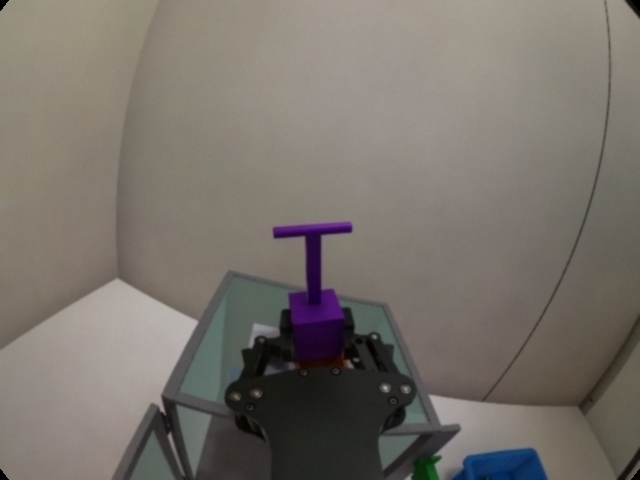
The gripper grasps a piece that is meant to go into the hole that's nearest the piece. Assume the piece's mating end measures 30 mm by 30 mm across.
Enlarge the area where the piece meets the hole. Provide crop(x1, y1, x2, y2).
crop(240, 240, 460, 460)
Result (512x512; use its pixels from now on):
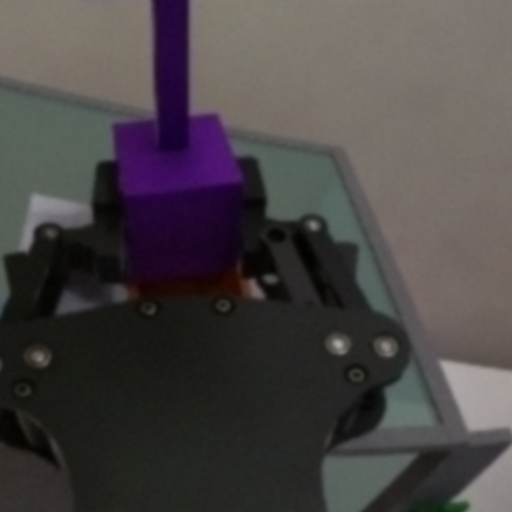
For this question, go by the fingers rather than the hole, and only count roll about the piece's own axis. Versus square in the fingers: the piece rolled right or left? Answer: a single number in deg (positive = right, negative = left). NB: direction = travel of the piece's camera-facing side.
7
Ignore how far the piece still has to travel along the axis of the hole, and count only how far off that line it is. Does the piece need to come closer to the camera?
Yes.
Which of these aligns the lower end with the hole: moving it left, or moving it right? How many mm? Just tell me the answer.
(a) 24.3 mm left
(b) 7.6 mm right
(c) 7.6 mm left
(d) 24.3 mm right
b
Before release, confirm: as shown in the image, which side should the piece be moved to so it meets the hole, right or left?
Right
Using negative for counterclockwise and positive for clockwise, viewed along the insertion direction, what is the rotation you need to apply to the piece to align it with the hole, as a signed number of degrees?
+8°
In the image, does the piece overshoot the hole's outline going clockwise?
No.
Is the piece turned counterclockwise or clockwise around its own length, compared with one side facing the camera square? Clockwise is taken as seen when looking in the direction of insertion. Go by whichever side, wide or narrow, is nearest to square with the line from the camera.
Counterclockwise
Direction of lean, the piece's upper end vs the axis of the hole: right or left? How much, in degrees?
Left, 13°
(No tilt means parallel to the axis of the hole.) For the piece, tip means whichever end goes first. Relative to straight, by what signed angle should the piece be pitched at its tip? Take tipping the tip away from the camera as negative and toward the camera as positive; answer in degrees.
+9°
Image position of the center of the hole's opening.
x=190, y=275
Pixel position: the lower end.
x=175, y=239
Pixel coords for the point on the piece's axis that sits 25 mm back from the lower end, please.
x=174, y=176
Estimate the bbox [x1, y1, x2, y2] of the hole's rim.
[138, 233, 246, 318]
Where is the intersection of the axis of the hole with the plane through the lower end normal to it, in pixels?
x=196, y=259
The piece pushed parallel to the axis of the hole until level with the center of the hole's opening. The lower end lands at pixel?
x=170, y=255
